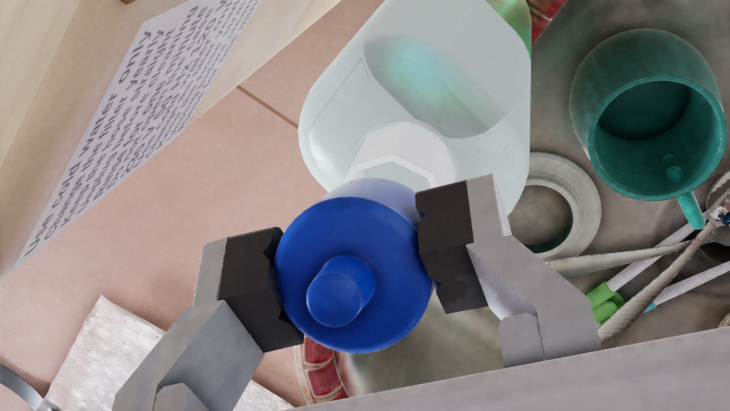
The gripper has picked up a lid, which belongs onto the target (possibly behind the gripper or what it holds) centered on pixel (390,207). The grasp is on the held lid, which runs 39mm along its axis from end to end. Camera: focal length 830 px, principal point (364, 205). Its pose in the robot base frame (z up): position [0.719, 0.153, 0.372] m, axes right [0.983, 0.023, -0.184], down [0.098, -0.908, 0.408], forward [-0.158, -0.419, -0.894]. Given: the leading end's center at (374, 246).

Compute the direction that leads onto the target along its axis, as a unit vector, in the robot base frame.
[0.00, 0.00, -1.00]
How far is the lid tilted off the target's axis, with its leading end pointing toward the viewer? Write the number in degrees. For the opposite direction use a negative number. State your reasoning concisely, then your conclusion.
If it were straight, the lid would be seen about 29° from end-on
It's seen about 17° from end-on
Its back end leans 29 - 17 = 12° toward the viewer, so its leading end points away from the viewer
=> -12
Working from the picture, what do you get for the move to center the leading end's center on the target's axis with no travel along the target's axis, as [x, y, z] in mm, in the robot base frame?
[2.0, 6.1, 0.0]
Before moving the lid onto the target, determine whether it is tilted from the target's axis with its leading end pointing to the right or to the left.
Right
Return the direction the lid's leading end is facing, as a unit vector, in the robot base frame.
[0.02, -0.23, -0.97]
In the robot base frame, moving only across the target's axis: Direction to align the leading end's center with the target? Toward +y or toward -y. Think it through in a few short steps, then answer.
Move to the right ≈ 0.1 mm, along [0.96, -0.29, 0.00]
Move away from the viewer ≈ -6.4 mm, along [-0.29, -0.96, 0.00]
y: 0.1 × -0.29 + -6.4 × -0.96 = 6.1 mm
=> +y
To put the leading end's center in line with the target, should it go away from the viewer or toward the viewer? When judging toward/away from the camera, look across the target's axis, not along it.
Toward
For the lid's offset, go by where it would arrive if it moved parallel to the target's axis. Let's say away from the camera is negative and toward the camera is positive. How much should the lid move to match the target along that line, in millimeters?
+6.4 mm
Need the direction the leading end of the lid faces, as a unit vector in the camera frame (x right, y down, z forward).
[0.19, -0.19, 0.96]
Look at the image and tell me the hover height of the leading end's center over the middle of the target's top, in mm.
6.6
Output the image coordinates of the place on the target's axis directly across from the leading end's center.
(385, 220)
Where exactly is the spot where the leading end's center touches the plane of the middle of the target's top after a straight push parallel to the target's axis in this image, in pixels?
(380, 232)
